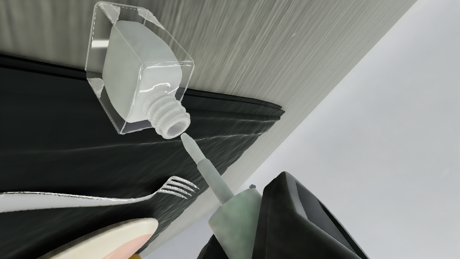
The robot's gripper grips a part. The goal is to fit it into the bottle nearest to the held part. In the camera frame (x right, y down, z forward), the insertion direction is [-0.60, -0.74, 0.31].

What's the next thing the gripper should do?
Tilt the part's rear end 8° away from the camera, pivoting on its leading end. Then slide it straight in.
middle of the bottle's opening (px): (177, 129)
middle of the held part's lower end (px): (183, 135)
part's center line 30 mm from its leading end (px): (238, 215)
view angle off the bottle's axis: 64°
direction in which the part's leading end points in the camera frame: [-0.57, -0.69, 0.44]
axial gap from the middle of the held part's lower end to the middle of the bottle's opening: 3 mm
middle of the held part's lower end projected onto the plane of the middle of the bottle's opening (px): (178, 128)
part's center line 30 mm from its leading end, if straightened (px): (241, 215)
